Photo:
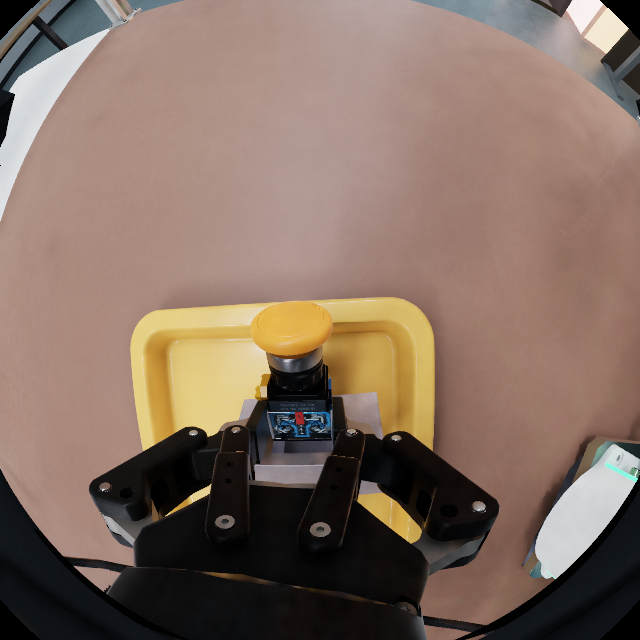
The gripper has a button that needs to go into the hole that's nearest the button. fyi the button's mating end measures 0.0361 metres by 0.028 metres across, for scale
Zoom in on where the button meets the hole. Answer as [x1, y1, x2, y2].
[160, 260, 400, 500]
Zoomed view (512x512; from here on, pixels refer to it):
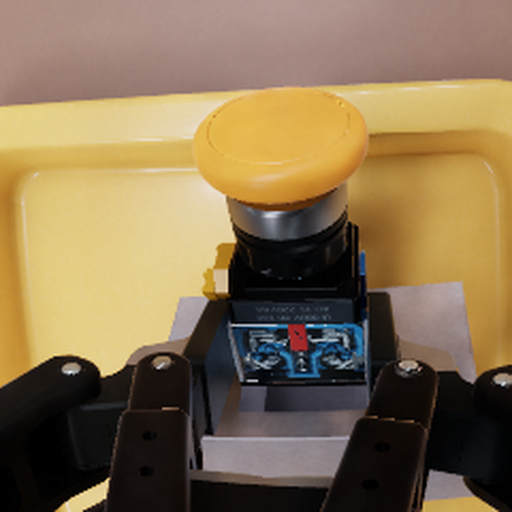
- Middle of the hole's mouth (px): (308, 368)
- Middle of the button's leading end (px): (307, 348)
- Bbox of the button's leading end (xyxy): [241, 312, 369, 386]
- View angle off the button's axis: 39 degrees
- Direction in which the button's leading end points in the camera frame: [0.05, 0.85, 0.52]
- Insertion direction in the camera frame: [0.11, 0.84, 0.53]
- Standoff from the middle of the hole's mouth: 4 mm
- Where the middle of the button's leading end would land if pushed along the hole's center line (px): (309, 356)

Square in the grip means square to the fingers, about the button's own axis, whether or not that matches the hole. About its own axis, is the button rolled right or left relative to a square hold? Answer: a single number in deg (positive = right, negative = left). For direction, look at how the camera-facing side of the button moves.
1

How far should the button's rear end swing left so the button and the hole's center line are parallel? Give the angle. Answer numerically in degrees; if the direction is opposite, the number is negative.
4

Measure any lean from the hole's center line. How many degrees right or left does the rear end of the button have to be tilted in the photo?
4° left.

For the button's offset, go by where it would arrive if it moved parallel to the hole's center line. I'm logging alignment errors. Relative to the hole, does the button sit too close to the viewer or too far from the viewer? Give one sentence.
It sits too far from the viewer.

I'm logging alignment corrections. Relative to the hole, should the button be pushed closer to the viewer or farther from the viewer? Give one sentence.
It should be pushed closer to the viewer.

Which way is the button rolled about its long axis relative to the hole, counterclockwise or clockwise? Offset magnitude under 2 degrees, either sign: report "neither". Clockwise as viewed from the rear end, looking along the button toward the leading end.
neither
